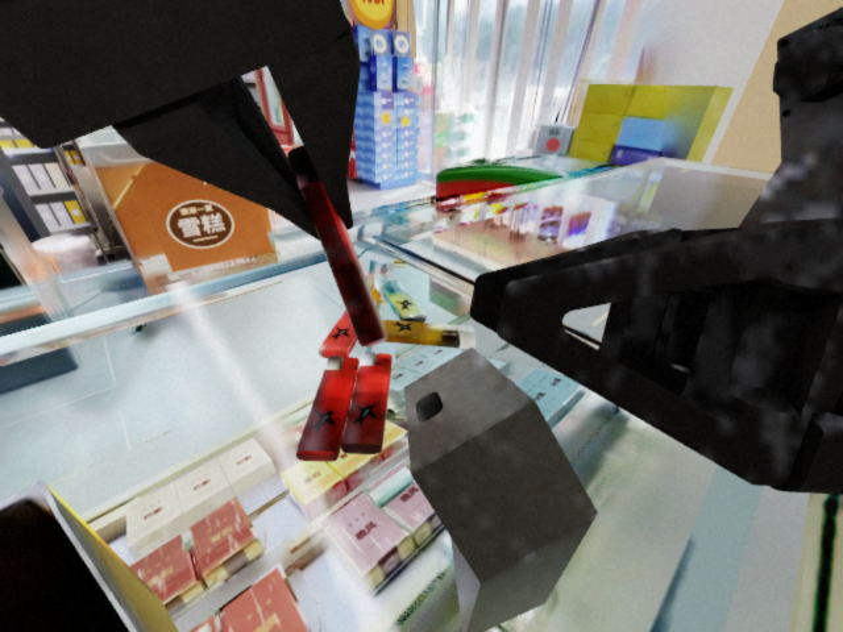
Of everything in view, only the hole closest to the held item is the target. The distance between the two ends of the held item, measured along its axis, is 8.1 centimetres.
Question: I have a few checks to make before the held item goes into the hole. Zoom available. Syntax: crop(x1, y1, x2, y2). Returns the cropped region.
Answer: crop(150, 200, 470, 520)
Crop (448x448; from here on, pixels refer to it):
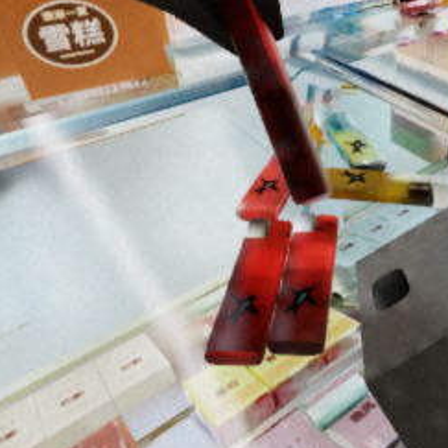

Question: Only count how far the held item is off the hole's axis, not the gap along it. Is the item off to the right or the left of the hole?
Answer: It's off to the left.

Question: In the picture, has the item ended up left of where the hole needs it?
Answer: Yes

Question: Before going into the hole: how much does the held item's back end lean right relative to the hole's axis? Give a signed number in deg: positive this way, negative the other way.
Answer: 10

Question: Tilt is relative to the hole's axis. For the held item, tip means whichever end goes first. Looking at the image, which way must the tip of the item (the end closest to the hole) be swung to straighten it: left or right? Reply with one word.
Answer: right

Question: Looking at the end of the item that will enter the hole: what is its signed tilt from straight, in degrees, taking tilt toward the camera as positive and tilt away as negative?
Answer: 11°

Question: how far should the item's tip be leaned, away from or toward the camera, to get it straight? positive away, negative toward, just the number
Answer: +11°

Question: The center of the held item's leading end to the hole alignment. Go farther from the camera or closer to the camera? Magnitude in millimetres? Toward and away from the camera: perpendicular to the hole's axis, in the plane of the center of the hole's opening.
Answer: 5.4 mm closer

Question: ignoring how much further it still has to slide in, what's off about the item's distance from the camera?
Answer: it's too far

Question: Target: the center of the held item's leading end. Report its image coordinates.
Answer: (315, 201)

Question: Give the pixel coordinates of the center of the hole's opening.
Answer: (389, 287)

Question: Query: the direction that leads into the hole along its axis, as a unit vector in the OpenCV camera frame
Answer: [0.50, 0.85, 0.12]

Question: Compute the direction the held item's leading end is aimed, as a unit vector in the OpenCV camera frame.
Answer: [0.37, 0.93, -0.08]

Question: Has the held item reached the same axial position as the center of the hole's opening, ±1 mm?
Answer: no

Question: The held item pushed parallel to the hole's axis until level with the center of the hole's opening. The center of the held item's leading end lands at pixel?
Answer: (371, 291)

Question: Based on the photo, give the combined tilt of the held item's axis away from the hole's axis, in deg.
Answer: 15
